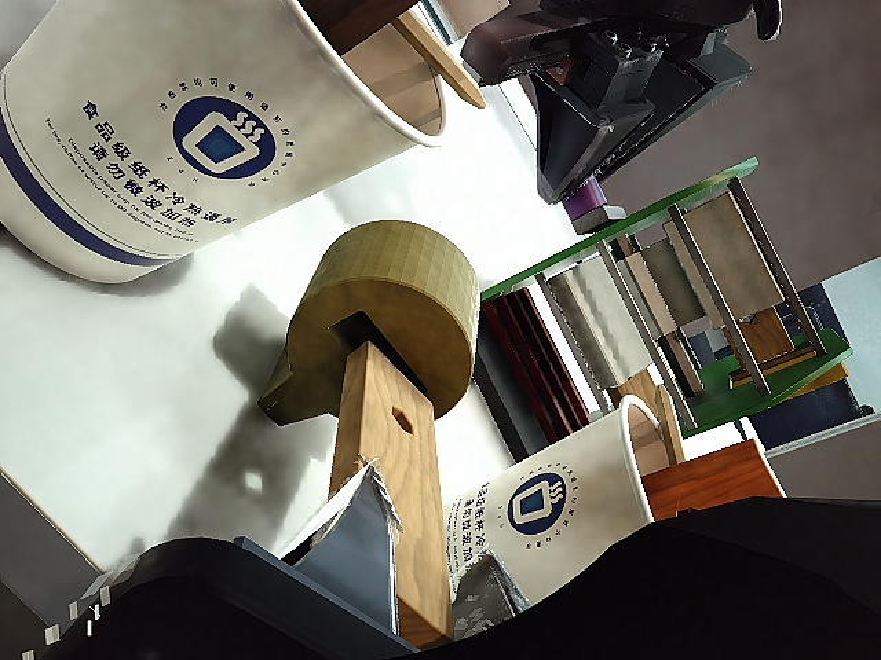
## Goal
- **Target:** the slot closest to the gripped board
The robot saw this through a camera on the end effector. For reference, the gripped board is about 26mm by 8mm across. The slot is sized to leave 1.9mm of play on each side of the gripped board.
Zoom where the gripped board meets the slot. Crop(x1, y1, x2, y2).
crop(180, 200, 520, 540)
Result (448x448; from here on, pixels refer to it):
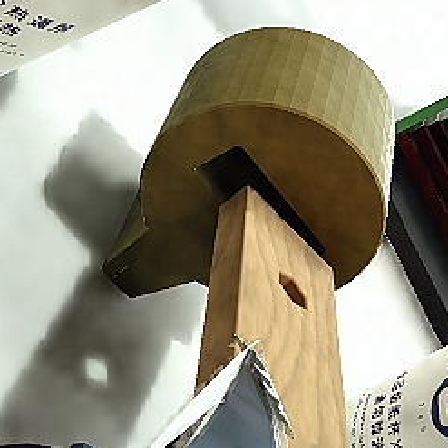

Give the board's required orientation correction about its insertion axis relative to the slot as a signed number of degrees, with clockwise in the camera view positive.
6°

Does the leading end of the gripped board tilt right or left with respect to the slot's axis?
Left

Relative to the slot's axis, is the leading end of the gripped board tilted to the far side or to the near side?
Far side

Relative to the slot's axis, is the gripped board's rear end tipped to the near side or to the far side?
Near side

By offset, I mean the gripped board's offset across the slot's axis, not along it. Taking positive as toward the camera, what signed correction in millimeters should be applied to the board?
+4.4 mm

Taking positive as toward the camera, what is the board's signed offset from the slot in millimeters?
-4.4 mm

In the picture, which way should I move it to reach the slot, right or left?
left

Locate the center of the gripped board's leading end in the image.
(277, 238)

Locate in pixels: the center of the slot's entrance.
(261, 211)

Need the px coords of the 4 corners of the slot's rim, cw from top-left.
(191, 170), (239, 144), (328, 251), (281, 273)

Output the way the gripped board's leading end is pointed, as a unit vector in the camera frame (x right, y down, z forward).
[-0.06, -0.41, 0.91]

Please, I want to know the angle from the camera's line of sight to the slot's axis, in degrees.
38 degrees

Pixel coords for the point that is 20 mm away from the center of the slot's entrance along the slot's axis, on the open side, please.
(242, 276)

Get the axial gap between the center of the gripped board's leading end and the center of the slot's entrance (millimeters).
1.5 mm

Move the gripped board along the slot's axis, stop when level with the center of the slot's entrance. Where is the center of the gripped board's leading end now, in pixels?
(278, 234)

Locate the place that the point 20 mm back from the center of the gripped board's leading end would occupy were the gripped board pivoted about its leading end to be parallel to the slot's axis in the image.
(260, 305)
